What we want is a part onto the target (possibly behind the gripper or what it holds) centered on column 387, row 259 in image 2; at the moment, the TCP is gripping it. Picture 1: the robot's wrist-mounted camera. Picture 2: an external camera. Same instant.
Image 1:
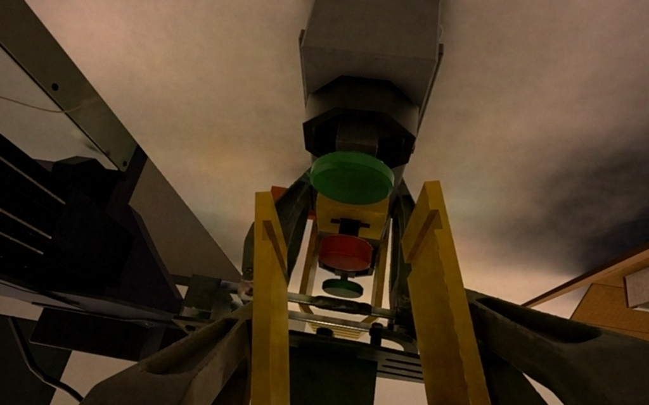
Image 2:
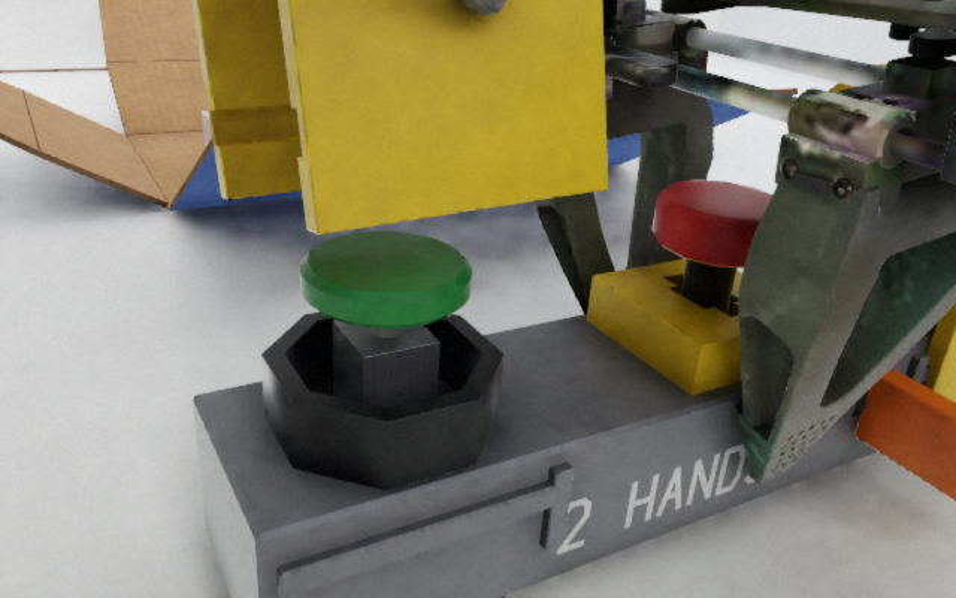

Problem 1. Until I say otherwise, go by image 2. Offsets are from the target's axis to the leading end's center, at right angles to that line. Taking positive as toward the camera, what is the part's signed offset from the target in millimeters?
-1 mm
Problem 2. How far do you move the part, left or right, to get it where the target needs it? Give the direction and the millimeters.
2 mm left
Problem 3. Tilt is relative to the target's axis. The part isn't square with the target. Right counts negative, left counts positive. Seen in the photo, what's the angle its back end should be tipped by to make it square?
-7.0°
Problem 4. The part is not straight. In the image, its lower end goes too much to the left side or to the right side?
right
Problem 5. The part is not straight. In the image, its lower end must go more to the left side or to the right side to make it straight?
left
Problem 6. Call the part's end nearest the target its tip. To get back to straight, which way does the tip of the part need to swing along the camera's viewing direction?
Away from the camera
